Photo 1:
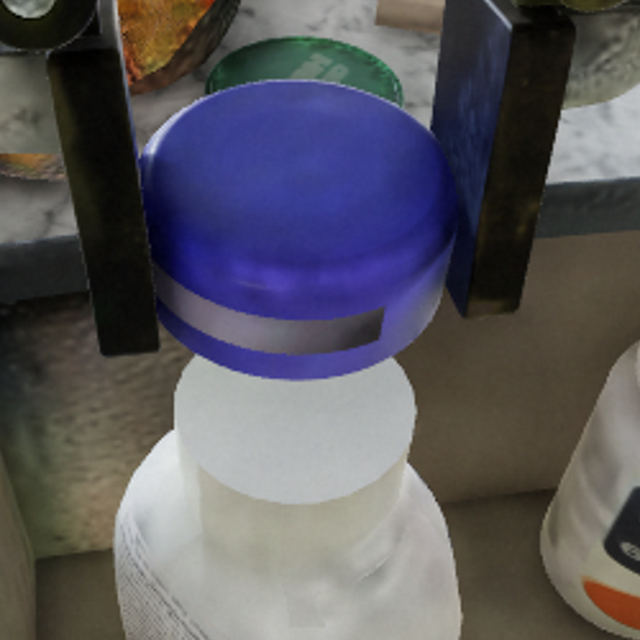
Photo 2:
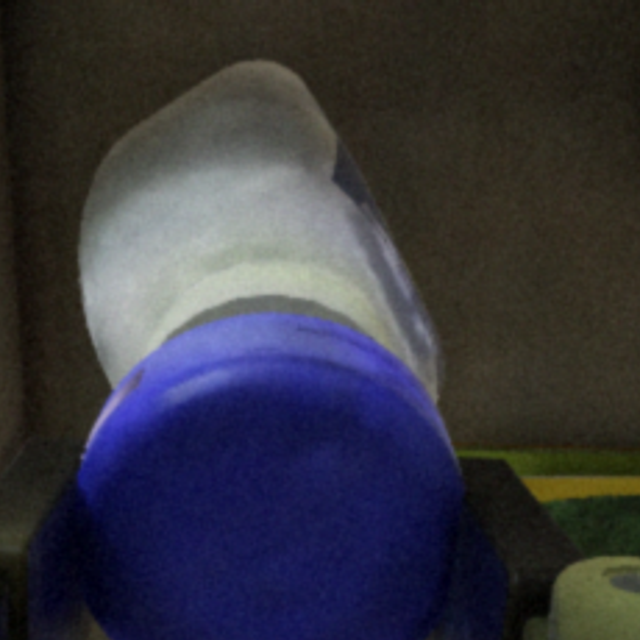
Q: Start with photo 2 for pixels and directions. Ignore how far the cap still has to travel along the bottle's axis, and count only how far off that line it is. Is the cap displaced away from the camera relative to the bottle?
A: No
